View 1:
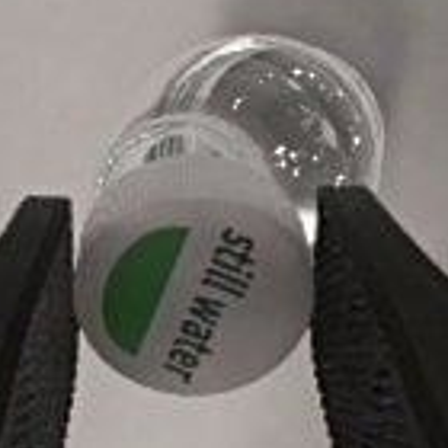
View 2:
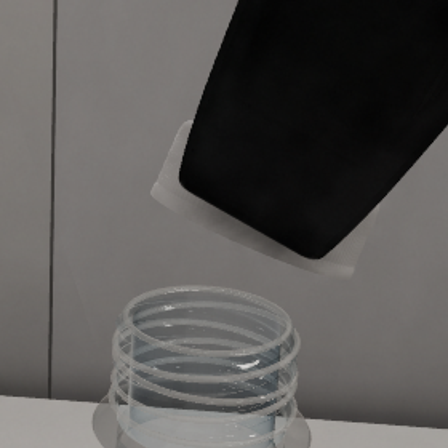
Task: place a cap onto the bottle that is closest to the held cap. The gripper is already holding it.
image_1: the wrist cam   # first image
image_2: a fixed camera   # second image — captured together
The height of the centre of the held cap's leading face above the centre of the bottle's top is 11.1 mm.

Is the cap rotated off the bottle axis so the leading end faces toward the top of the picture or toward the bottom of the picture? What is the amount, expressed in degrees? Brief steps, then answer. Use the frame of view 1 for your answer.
Leading end at (193, 257)
10 mm back along its center line: (193, 296)
If it were straight, that would be at (177, 271)
The difference has a component of 25.3 px toward the bottom of the picture
At about 7.62 px/mm, that's 25.3 / 7.62 = 3.3 mm
Its rear end leans asin(3.3 / 10) = 19° that way, so its leading end points toward the top of the picture
So: up, 19 degrees
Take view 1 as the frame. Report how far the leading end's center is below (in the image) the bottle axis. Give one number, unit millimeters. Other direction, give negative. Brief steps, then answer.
Leading end at (193, 257), bottle at (170, 207)
Gap along the axis ≈ 11.1 mm
Pushed straight on, it lands at (208, 244)
Its miss has a component of 35.1 px toward the bottom of the picture
Scale that way ≈ 6.62 px/mm
Offset = 35.1 / 6.62 = 5.3 mm
So: 5.3
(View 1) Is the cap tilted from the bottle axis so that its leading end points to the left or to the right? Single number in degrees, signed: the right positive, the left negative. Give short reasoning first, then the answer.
Leading end at (193, 257)
10 mm back along its center line: (193, 296)
If it were straight, that would be at (177, 271)
The difference has a component of 15.3 px to the right
At about 7.7 px/mm, that's 15.3 / 7.7 = 2.0 mm
Its rear end leans asin(2.0 / 10) = 12° that way, so its leading end points to the left
So: -12
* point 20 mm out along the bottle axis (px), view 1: (135, 227)
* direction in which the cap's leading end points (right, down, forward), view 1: [0.02, -0.31, 0.95]
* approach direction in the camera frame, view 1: [0.23, 0.03, 0.97]
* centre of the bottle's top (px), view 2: (206, 316)
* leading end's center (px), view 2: (249, 234)
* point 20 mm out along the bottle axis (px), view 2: (214, 184)
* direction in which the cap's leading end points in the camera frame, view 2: [-0.38, 0.92, 0.12]
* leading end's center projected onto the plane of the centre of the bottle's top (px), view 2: (244, 304)
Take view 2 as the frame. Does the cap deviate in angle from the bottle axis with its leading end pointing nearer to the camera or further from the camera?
nearer
